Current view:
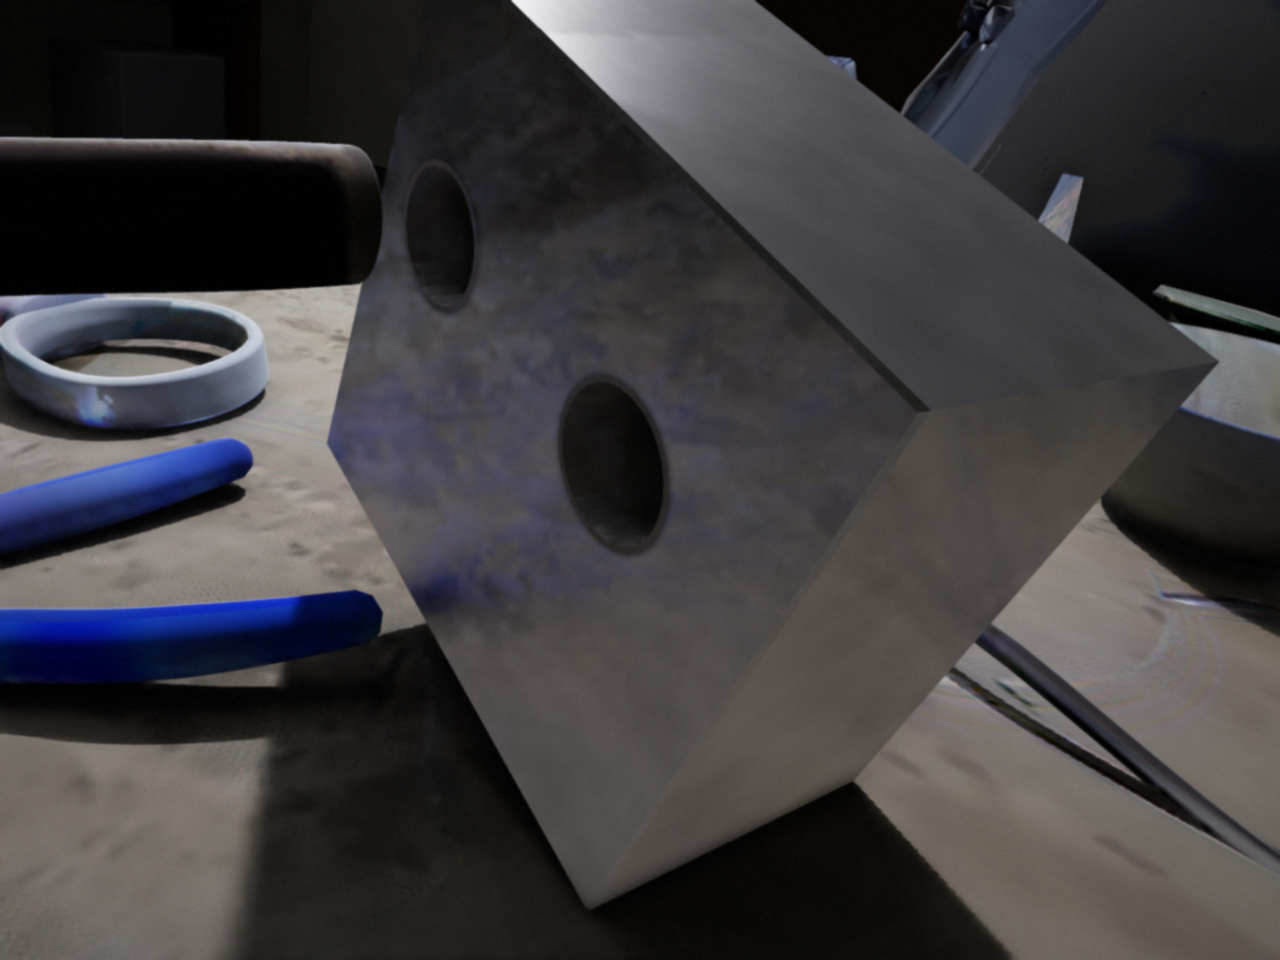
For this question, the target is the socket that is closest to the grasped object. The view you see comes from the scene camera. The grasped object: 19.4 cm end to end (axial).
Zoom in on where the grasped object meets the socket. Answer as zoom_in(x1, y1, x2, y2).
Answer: zoom_in(0, 0, 670, 670)
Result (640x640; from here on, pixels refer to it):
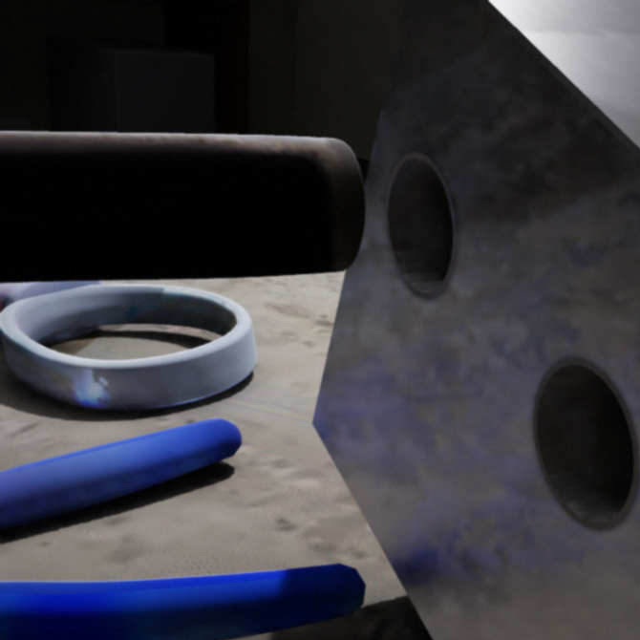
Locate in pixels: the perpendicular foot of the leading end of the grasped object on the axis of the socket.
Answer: [353, 227]
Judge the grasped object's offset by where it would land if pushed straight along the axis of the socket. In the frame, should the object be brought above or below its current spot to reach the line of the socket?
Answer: Below
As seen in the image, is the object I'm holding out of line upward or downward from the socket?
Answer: upward
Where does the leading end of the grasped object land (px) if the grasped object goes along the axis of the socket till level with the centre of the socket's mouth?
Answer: [407, 207]
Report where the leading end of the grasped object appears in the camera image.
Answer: [342, 206]
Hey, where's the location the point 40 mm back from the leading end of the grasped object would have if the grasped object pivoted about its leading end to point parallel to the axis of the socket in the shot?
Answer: [11, 202]
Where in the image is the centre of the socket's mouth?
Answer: [418, 227]
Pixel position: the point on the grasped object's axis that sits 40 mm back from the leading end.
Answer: [11, 206]
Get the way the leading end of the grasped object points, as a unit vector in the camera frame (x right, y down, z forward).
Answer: [0.79, -0.15, 0.60]
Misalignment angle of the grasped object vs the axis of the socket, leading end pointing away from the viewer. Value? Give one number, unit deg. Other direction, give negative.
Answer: -1
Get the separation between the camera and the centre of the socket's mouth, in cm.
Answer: 14.8 cm
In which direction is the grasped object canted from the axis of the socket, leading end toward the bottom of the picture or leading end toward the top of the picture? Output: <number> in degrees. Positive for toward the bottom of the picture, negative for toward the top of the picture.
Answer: -1
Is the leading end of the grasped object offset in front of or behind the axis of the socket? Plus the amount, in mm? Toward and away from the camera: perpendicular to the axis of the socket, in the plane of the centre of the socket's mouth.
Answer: Behind, 3.2 mm
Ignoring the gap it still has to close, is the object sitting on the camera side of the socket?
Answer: No
